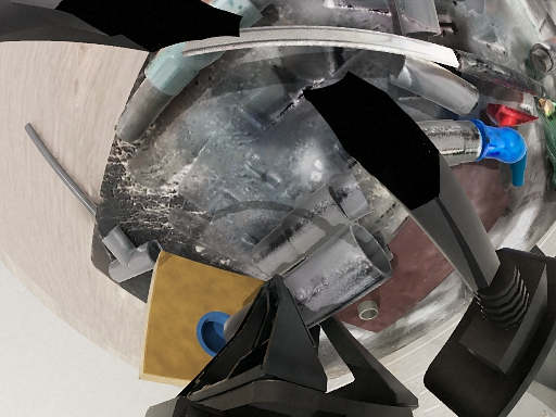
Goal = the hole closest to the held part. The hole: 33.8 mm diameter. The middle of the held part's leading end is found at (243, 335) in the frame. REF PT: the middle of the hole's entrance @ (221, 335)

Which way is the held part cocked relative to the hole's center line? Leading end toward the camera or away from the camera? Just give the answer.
toward

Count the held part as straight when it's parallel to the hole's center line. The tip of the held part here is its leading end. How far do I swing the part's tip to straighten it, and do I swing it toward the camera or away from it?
2°, away from the camera

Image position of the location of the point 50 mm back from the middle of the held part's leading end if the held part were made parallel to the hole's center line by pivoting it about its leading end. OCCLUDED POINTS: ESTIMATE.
(286, 303)

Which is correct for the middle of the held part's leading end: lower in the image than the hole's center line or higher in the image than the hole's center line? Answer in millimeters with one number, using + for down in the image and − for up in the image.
10

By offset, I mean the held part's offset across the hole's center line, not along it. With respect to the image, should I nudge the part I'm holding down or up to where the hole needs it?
up

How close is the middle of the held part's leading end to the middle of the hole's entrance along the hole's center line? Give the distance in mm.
24 mm

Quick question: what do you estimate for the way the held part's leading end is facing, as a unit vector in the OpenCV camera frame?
[-0.62, 0.65, 0.44]

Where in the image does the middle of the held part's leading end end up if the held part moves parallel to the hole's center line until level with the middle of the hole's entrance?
(229, 345)

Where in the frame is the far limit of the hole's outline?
(236, 325)

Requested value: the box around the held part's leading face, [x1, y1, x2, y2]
[223, 314, 262, 356]

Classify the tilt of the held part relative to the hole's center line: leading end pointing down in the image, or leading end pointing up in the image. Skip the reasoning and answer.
up

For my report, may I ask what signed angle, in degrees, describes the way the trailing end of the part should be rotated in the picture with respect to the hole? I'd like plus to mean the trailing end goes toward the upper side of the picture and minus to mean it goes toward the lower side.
+4°
